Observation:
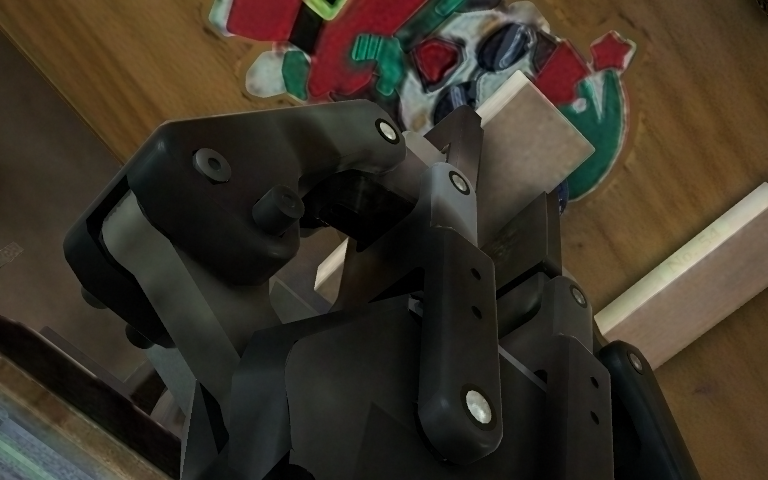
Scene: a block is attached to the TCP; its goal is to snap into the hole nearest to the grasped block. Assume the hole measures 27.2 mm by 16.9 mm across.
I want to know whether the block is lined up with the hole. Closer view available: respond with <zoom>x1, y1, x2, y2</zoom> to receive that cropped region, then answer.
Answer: <zoom>150, 10, 580, 440</zoom>
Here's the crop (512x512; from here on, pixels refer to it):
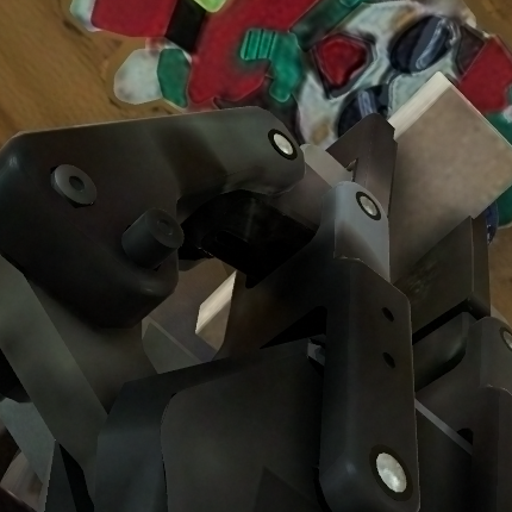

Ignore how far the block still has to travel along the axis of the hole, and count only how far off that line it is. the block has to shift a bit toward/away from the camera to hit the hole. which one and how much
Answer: toward, 4.8 mm

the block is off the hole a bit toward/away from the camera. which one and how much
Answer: away, 4.8 mm

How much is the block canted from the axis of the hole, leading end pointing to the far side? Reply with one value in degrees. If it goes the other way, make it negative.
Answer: -1

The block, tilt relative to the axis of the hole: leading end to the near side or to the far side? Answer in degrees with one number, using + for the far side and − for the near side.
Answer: -1

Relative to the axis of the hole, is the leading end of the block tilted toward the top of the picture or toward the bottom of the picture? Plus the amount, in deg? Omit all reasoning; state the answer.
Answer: 1 degree down

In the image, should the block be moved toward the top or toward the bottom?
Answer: Top

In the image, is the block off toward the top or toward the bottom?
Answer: Bottom

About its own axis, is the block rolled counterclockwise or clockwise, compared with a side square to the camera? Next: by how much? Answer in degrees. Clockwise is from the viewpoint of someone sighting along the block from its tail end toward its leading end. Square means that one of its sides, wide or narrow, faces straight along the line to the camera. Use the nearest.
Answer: 18 degrees counterclockwise

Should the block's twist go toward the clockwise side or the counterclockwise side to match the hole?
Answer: clockwise
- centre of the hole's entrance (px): [187, 376]
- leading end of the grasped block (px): [236, 352]
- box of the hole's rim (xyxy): [135, 321, 234, 432]
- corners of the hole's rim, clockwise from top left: [149, 321], [234, 394], [227, 432], [135, 355]
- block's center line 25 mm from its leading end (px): [313, 280]
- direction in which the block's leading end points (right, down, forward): [-0.69, 0.67, 0.28]
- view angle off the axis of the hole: 64 degrees
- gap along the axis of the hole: 10.8 mm
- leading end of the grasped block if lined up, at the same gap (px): [219, 346]
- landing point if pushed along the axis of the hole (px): [205, 381]
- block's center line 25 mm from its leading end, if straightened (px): [313, 282]
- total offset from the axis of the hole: 6.0 mm
